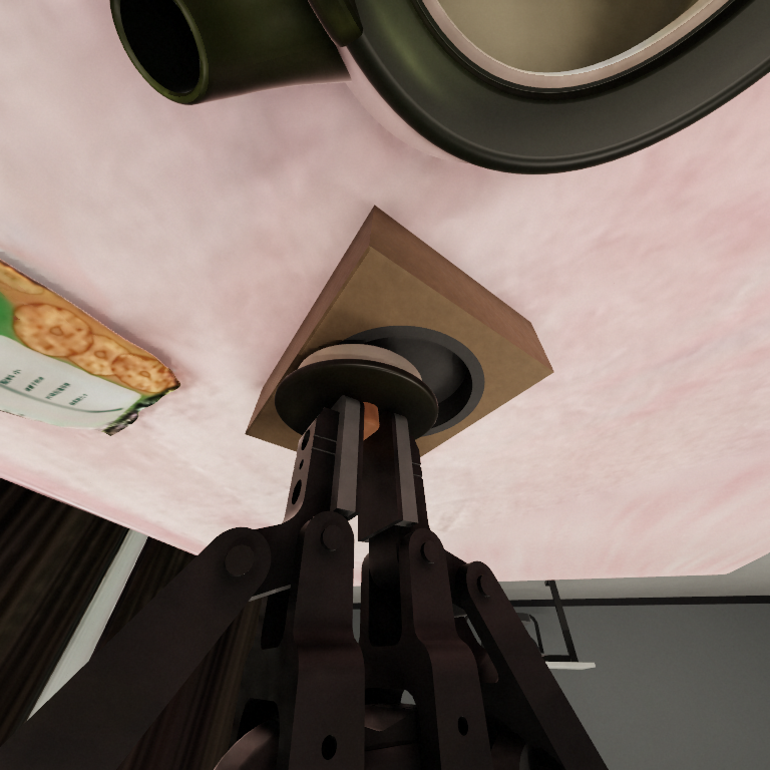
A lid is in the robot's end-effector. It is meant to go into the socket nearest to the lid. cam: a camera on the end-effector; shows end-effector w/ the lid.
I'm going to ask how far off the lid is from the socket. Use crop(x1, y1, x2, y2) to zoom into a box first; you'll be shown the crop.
crop(140, 90, 590, 540)
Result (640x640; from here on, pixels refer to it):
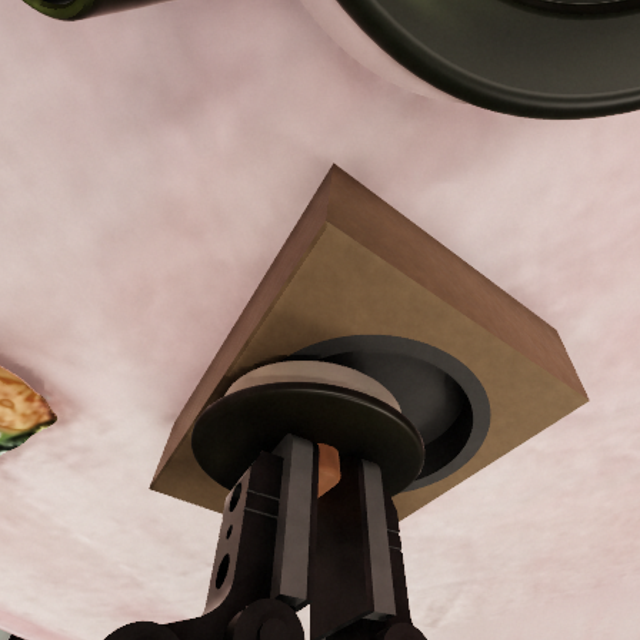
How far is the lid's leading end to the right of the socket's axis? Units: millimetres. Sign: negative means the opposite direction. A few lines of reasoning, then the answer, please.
Leading end at (312, 420), socket at (368, 430)
Gap along the axis ≈ 4.0 mm
Pushed straight in, it lands at (313, 410)
Its miss has a component of 55.7 px left
Scale that way ≈ 3.48 px/mm
Offset = 55.7 / 3.48 = 16.0 mm
Final answer: -16.0
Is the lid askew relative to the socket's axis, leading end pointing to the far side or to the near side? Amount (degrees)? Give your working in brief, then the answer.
Leading end at (312, 420)
10 mm back along its center line: (309, 451)
If it were straight, that would be at (309, 449)
The difference has a component of 2.5 px to the far side
At about 2.39 px/mm, that's 2.5 / 2.39 = 1.0 mm
Its rear end leans asin(1.0 / 10) = 6° that way, so its leading end points to the near side
Final answer: 6 deg to the near side
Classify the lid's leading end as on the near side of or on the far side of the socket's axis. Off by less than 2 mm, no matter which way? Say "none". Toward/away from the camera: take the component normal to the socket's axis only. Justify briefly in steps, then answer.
Leading end at (312, 420), socket at (368, 430)
Gap along the axis ≈ 4.0 mm
Pushed straight in, it lands at (313, 410)
Its miss has a component of 17.4 px to the near side
Scale that way ≈ 2.34 px/mm
Offset = 17.4 / 2.34 = 7.4 mm
Final answer: near side
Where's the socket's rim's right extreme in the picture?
(470, 435)
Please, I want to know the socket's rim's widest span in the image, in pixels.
207
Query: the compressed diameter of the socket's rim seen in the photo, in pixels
137
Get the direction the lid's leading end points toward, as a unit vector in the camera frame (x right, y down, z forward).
[0.03, -0.80, 0.59]
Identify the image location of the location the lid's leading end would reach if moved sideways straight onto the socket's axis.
(368, 441)
